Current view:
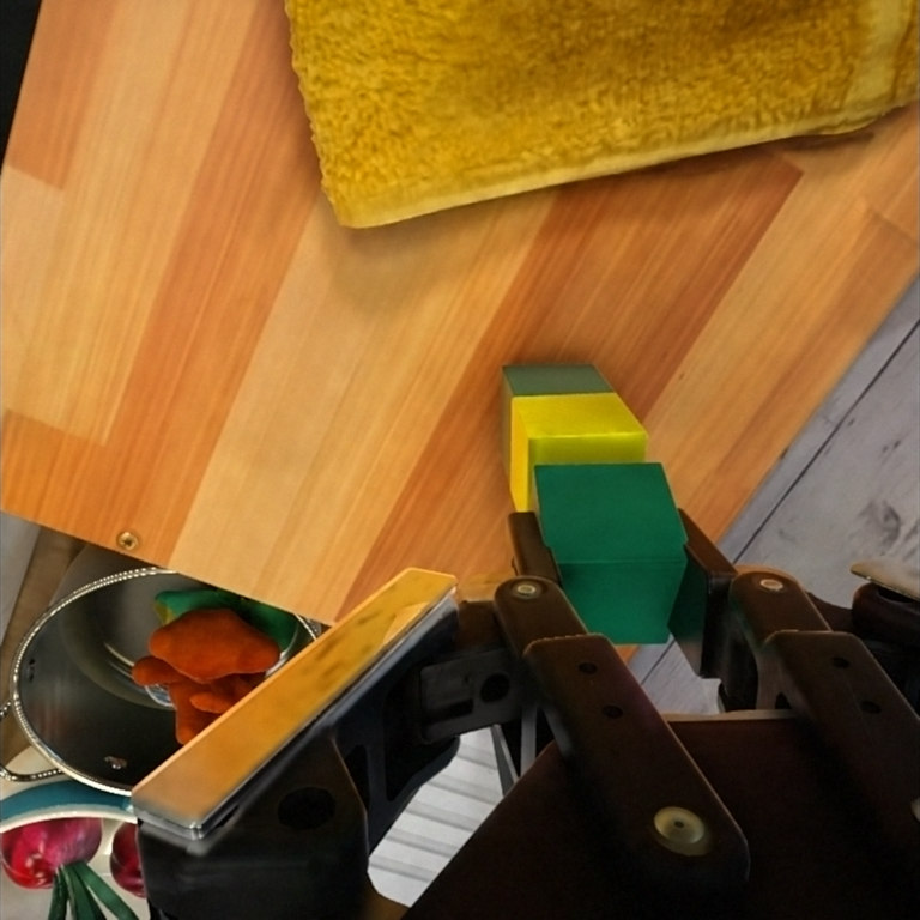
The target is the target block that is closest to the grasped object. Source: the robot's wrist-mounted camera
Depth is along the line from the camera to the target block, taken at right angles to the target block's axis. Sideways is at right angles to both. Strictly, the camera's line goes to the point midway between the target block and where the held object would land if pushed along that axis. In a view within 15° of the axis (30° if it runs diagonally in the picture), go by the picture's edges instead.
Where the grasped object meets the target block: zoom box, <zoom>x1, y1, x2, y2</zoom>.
<zoom>480, 380, 740, 640</zoom>
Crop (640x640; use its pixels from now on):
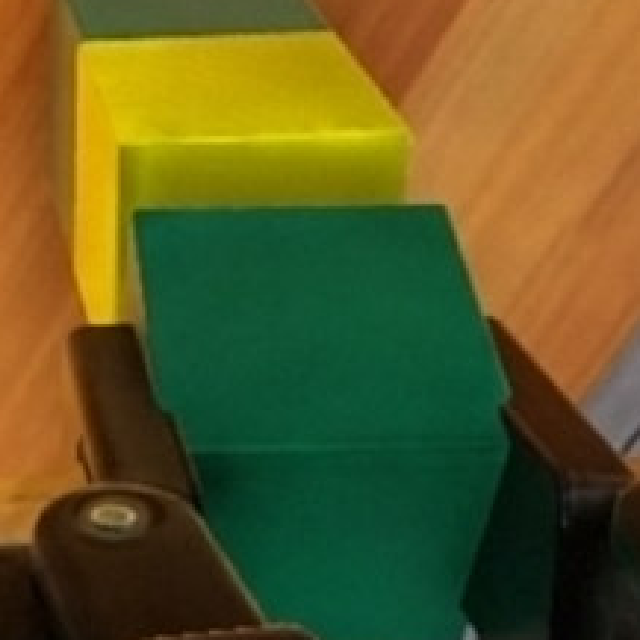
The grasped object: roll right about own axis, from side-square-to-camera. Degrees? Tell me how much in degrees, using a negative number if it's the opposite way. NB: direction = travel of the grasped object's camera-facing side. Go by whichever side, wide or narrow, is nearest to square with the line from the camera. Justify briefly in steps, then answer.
Across its leading end, its midline runs from (121, 316) to (420, 310)
Square to the camera, that would run from (123, 342) to (422, 283)
So it's rolled about 15° right
Answer: +15
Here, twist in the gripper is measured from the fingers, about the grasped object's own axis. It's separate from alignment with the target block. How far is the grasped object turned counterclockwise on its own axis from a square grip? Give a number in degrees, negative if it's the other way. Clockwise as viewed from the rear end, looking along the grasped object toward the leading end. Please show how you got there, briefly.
Across its leading end, its midline runs from (121, 316) to (420, 310)
Square in the fingers, that would run from (121, 315) to (420, 311)
So it's rolled about 0°
Answer: 0
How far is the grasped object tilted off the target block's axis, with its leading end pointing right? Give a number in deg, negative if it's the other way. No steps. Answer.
+10
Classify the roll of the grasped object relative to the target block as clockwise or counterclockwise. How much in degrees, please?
0°
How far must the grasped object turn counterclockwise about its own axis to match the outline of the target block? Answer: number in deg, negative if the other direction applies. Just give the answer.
0
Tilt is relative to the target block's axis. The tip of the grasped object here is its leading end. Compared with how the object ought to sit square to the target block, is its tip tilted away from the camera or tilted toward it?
Toward it
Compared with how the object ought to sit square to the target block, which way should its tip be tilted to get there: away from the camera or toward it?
Away from the camera
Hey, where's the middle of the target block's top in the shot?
(259, 271)
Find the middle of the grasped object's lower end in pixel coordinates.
(271, 313)
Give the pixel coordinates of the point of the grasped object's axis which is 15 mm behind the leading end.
(296, 432)
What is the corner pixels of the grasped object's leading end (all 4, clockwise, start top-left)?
(130, 205), (448, 199), (396, 409), (112, 415)
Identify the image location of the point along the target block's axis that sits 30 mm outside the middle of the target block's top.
(340, 432)
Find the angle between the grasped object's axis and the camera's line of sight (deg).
47
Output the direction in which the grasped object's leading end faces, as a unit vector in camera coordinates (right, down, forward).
[-0.02, -0.67, 0.74]
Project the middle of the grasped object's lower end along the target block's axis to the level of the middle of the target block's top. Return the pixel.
(253, 277)
